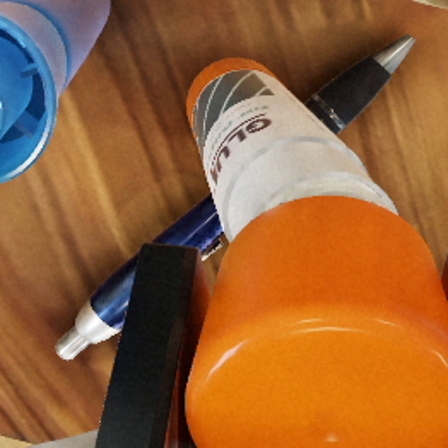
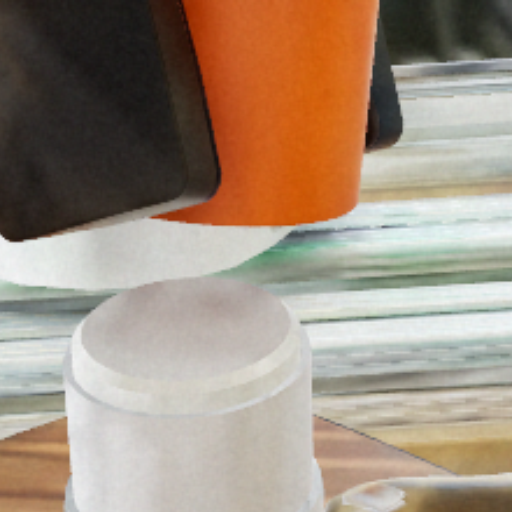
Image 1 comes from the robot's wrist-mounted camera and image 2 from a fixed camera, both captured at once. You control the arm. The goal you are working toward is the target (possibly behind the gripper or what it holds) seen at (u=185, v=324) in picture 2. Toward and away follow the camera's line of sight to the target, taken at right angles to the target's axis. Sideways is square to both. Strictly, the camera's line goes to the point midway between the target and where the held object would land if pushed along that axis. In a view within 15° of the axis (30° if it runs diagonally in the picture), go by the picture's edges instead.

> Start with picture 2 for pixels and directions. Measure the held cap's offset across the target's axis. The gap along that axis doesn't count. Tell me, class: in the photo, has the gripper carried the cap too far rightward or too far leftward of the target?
It has carried it too far rightward.
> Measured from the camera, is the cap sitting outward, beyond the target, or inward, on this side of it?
Outward
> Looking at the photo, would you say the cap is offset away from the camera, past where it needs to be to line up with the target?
Yes
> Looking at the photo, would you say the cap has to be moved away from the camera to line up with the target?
No
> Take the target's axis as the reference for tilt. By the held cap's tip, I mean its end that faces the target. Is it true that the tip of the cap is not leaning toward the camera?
No
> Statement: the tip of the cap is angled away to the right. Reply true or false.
false
